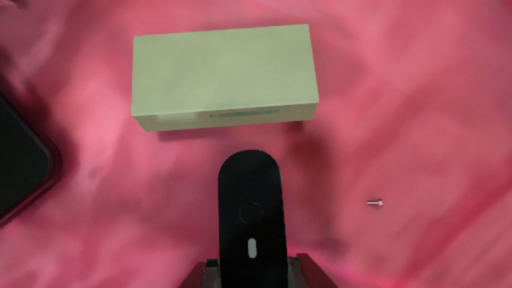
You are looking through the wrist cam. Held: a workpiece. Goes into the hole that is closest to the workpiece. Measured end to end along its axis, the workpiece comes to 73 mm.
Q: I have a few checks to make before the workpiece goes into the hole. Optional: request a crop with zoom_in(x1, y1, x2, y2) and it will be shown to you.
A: zoom_in(130, 8, 410, 288)
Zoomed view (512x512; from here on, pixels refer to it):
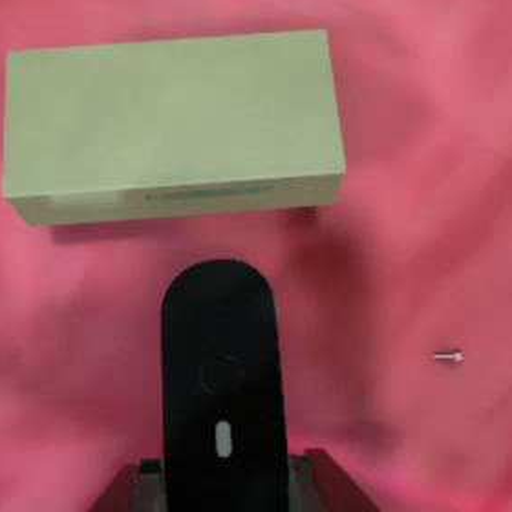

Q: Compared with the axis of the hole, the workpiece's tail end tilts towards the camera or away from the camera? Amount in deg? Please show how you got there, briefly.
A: If it were straight, the workpiece would be seen about 72° from end-on
It's seen about 70° from end-on
Its tail end leans 72 - 70 = 2° towards the camera, so its leading end points away from the camera
Answer: 2° towards

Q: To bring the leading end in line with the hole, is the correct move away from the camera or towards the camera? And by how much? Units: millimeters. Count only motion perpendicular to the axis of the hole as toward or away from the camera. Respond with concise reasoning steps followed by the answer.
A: Leading end at (214,260), hole at (209,193)
Gap along the axis ≈ 9.1 mm
Pushed straight in, it lands at (211,206)
Its miss has a component of 12.5 px away from the camera
Scale that way ≈ 2.53 px/mm
Offset = 12.5 / 2.53 = 4.9 mm
Answer: 4.9 mm towards

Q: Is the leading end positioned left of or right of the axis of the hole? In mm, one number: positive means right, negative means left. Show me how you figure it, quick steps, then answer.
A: Leading end at (214,260), hole at (209,193)
Gap along the axis ≈ 9.1 mm
Pushed straight in, it lands at (211,206)
Its miss has a component of 0.5 px right
Scale that way ≈ 6.47 px/mm
Offset = 0.5 / 6.47 = 0.1 mm
Answer: 0.1

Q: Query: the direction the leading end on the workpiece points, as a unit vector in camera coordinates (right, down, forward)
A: [-0.06, -0.93, 0.35]

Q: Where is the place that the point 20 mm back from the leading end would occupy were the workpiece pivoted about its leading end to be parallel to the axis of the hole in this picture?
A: (224,391)
